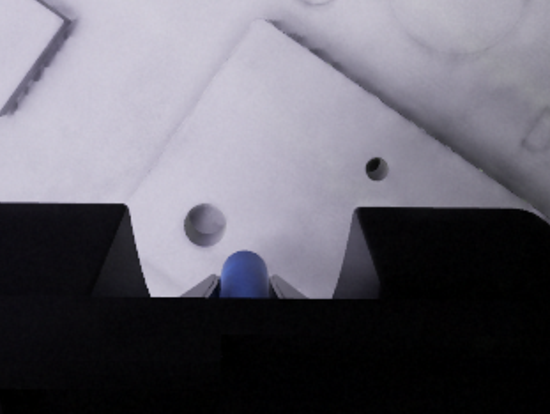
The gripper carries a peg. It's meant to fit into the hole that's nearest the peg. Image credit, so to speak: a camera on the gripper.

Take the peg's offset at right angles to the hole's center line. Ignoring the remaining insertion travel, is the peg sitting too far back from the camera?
Yes.

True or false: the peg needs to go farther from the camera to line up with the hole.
False

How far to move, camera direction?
3.1 mm toward the camera.

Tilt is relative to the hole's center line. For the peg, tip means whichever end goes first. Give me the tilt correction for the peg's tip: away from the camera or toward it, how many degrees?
Toward the camera, 5.6°

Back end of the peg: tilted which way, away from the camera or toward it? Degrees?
Toward the camera, 5.6°

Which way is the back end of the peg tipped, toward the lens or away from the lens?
Toward the lens

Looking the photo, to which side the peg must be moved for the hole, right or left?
Left

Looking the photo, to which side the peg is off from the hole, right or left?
Right

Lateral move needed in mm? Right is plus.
-16.9 mm
